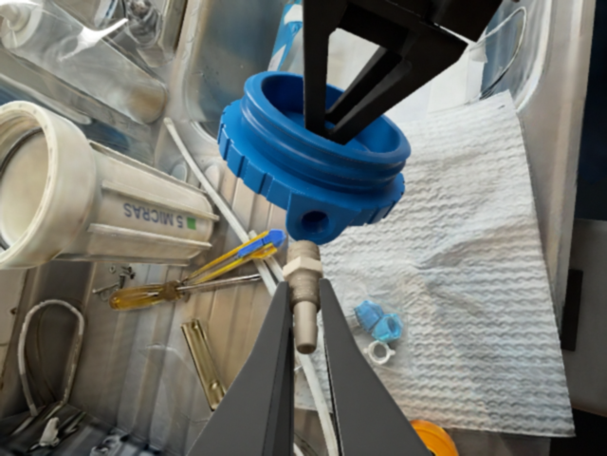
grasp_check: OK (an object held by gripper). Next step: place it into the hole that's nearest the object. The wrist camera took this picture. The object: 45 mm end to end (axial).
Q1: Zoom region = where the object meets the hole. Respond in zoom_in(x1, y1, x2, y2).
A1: zoom_in(180, 160, 390, 370)
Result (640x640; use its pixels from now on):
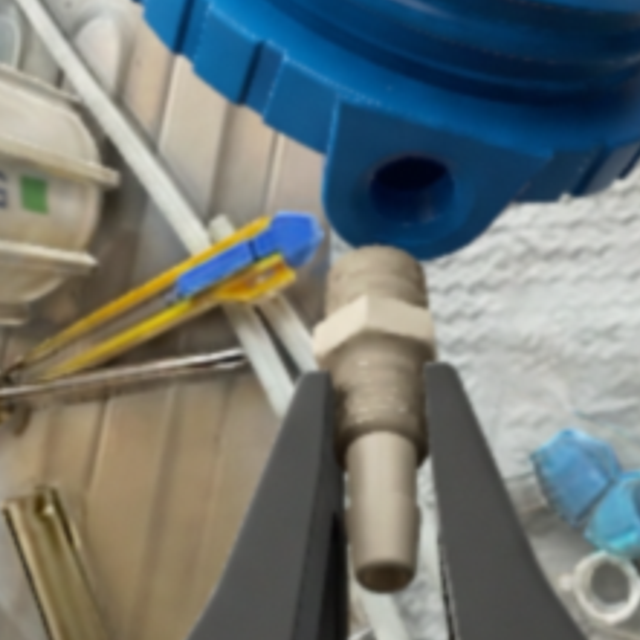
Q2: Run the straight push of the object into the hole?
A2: Not yet. Swing the object's back end 4.4° away from the camera, pivoting on its leading end. Move the object 6.0 mm right and 5.6 mm away from the camera. Then slide it straight in.
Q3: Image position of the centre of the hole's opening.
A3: [412, 199]
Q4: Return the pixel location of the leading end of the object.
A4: [376, 281]
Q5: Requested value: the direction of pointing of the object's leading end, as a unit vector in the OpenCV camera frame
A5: [-0.02, -0.60, 0.80]
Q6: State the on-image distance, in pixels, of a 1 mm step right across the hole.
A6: 6.5
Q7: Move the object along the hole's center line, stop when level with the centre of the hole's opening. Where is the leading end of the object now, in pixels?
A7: [371, 174]
